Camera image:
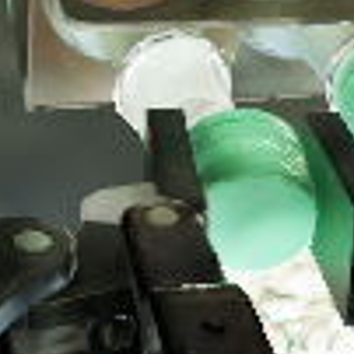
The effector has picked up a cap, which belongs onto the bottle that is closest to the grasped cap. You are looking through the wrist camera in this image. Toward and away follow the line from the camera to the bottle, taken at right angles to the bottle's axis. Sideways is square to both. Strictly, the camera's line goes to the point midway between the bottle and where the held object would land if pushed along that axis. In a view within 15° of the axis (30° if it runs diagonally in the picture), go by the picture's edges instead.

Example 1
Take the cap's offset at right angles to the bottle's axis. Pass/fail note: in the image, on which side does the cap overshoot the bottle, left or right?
Right
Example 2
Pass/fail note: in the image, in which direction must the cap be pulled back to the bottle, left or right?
Left
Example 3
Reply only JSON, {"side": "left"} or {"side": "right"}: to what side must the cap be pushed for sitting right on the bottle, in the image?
{"side": "left"}
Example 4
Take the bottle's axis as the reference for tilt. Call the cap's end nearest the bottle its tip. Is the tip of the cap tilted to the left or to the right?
The tip is tilted to the right.
